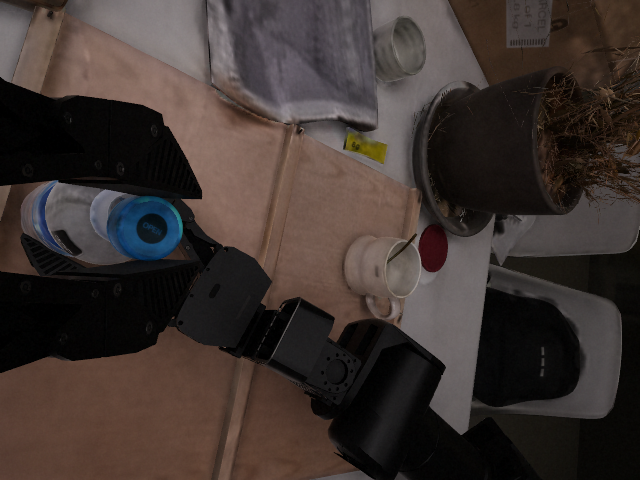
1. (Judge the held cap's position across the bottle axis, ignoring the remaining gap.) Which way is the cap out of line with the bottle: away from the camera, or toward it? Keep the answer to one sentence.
It is out of line toward the camera.
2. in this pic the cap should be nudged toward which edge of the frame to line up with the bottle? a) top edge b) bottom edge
a
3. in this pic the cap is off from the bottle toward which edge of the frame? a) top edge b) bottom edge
b
